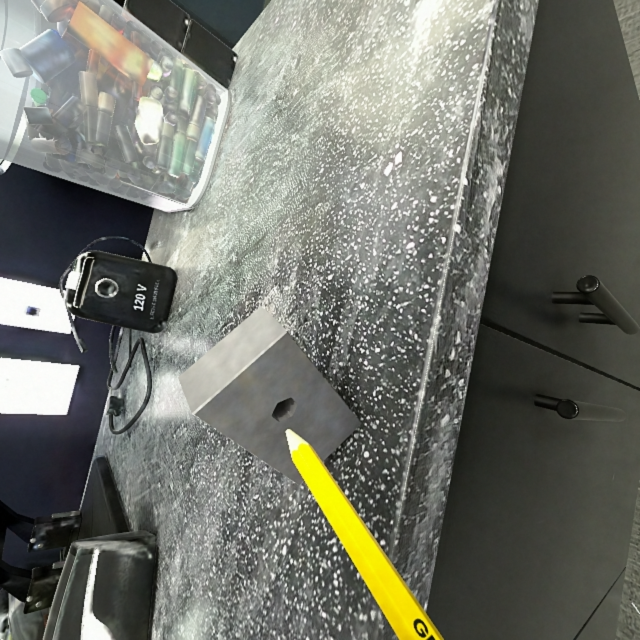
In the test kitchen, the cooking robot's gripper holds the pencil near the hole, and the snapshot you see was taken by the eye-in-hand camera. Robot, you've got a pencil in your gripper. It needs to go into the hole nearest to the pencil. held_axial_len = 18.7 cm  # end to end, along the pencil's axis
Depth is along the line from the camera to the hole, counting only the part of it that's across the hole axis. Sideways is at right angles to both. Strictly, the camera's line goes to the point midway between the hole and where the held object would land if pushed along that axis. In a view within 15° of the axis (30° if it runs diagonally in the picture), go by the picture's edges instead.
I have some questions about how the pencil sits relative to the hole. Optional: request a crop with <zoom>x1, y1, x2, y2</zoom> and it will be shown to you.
<zoom>210, 370, 370, 530</zoom>
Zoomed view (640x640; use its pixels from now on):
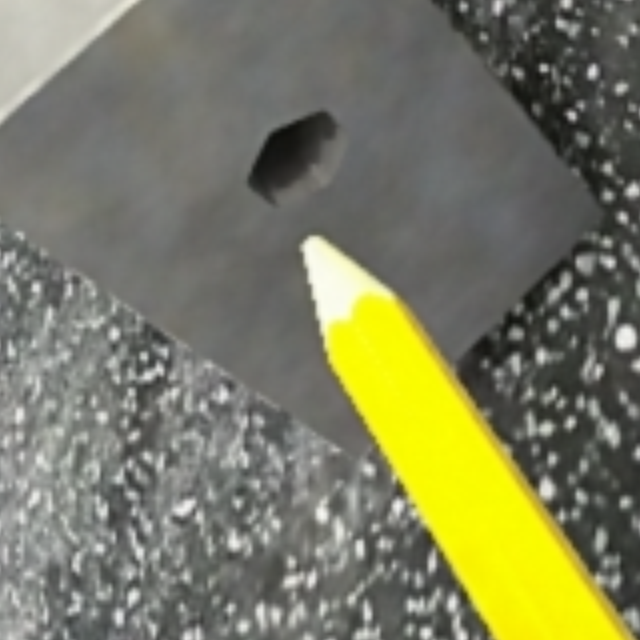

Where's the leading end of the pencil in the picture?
[310, 241]

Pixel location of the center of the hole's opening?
[300, 159]

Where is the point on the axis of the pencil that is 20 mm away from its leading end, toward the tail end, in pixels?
[424, 419]

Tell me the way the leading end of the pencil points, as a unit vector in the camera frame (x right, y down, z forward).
[-0.50, -0.41, 0.76]

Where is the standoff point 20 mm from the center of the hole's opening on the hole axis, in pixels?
[407, 306]

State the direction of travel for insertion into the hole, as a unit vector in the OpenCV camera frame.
[-0.52, -0.41, 0.75]

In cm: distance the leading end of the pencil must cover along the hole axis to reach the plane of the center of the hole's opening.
1.1 cm

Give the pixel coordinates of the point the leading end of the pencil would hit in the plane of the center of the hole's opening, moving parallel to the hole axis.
[258, 165]

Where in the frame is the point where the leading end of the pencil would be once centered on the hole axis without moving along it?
[354, 233]

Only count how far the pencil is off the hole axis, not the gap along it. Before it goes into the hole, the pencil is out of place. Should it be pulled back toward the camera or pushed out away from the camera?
Pushed out

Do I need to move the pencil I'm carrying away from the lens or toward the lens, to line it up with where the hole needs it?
I need to move it away from the lens.

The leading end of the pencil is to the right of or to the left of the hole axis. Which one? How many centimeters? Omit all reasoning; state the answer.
0.3 cm left
